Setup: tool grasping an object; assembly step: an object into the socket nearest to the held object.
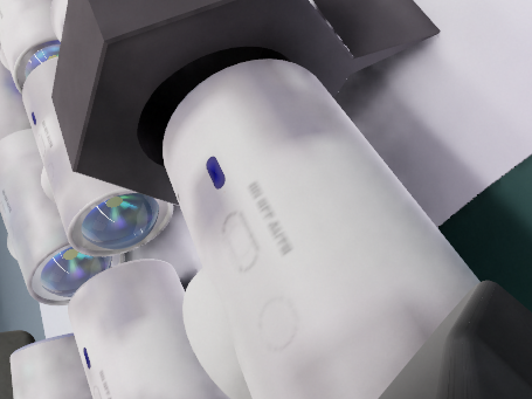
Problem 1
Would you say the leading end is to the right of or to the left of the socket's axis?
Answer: right

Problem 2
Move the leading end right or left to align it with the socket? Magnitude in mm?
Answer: 3.8 mm left

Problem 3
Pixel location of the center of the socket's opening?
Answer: (222, 115)

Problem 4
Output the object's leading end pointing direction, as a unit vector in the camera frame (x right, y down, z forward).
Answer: [-0.37, -0.68, 0.64]

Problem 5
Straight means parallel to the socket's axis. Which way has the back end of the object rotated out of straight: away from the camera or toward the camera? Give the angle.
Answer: Toward the camera, 11°

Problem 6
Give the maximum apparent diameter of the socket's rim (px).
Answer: 174

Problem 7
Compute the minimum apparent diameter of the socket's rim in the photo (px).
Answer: 108

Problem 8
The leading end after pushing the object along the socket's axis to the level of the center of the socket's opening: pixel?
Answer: (234, 109)

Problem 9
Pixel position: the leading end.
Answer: (247, 134)

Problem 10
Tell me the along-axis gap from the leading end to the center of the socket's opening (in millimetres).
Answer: 9.5

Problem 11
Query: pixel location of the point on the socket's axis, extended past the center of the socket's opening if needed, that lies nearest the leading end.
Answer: (235, 140)

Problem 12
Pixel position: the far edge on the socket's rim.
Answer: (244, 156)

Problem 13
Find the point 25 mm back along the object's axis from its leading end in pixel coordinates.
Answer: (283, 197)

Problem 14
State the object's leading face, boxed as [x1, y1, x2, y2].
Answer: [161, 56, 325, 196]
